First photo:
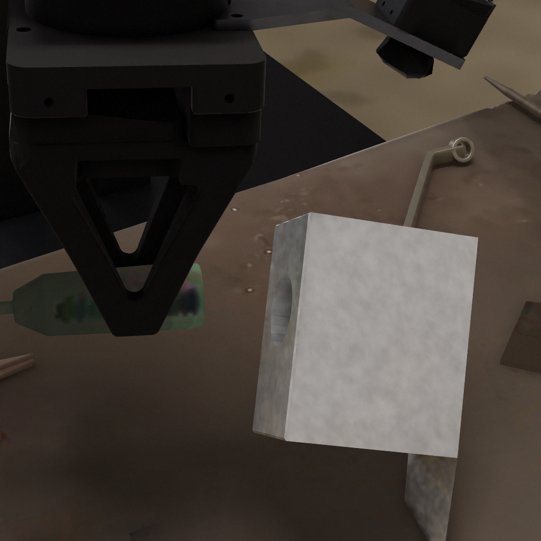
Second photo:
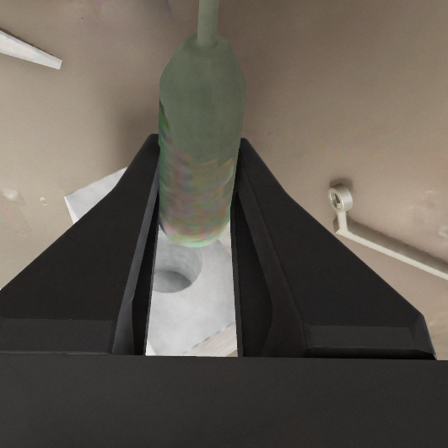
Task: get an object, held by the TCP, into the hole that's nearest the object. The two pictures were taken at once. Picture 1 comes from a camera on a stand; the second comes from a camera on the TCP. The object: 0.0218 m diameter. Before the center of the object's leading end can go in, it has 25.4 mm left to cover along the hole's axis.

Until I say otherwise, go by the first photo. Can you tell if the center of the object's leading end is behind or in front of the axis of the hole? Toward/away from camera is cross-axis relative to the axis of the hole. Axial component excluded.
behind

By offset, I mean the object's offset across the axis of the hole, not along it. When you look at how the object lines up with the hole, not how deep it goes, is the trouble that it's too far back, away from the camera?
Yes

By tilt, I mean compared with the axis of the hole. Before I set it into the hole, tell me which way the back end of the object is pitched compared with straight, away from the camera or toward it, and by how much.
Away from the camera by 6°

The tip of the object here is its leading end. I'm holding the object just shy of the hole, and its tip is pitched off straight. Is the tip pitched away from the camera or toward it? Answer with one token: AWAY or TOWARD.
TOWARD

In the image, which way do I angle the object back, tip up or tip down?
Tip down

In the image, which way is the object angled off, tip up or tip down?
Tip up
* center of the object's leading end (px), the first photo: [200, 294]
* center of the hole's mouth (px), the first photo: [281, 310]
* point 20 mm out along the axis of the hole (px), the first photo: [221, 302]
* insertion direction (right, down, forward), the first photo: [0.96, 0.13, 0.26]
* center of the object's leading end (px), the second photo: [193, 221]
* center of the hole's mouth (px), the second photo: [168, 260]
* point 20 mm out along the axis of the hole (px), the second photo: [168, 235]
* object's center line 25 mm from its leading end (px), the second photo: [197, 161]
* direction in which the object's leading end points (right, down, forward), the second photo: [-0.07, 0.65, 0.76]
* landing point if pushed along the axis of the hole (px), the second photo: [189, 255]
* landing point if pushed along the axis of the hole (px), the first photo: [275, 304]

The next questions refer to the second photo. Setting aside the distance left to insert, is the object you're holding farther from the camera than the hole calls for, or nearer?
Farther

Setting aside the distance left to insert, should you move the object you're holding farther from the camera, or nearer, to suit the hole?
Nearer

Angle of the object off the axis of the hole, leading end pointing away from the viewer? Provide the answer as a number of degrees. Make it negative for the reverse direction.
-13
